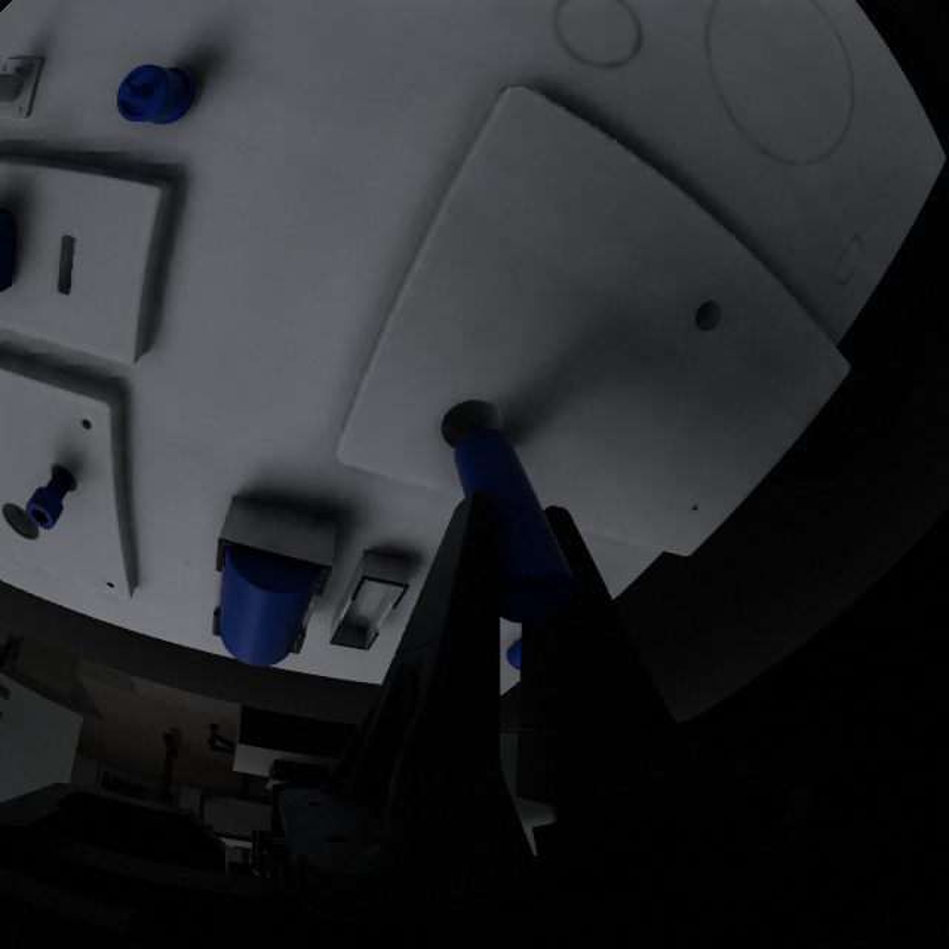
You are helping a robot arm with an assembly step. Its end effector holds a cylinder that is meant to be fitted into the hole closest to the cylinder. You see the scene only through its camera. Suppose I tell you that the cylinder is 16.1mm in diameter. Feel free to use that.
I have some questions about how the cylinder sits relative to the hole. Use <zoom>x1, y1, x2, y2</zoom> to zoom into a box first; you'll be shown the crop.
<zoom>380, 310, 700, 630</zoom>
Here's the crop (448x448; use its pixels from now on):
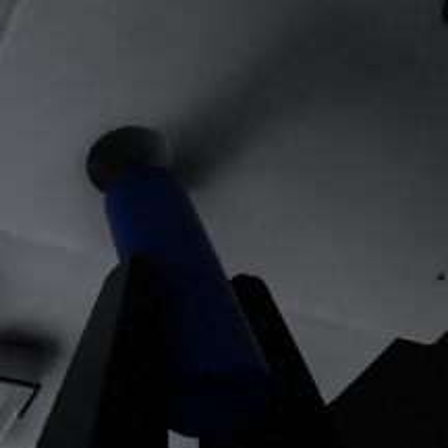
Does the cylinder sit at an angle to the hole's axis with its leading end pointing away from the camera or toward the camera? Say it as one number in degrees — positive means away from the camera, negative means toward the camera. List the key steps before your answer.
If it were straight, the cylinder would be seen about 39° from end-on
It's seen about 38° from end-on
Its rear end leans 39 - 38 = 1° toward the camera, so its leading end points away from the camera
So: 1
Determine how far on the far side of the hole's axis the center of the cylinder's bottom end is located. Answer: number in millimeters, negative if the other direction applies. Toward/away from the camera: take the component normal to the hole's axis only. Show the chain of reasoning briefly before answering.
Leading end at (145, 199), hole at (130, 163)
Gap along the axis ≈ 4.8 mm
Pushed straight in, it lands at (141, 185)
Its miss has a component of 23.3 px away from the camera
Scale that way ≈ 4.12 px/mm
Offset = 23.3 / 4.12 = 5.7 mm
So: 5.7
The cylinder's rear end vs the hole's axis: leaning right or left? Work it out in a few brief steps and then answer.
Leading end at (145, 199)
30 mm back along its center line: (185, 309)
If it were straight, that would be at (173, 314)
The difference has a component of 12.9 px right
At about 6.34 px/mm, that's 12.9 / 6.34 = 2.0 mm
Its rear end leans asin(2.0 / 30) = 4° that way, so its leading end points left
So: Right
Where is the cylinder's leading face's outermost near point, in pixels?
(136, 165)
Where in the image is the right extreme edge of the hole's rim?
(172, 153)
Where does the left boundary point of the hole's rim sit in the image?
(87, 174)
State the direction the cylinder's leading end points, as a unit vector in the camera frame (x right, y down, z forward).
[-0.20, -0.61, 0.77]
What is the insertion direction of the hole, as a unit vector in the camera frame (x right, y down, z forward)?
[-0.14, -0.64, 0.75]
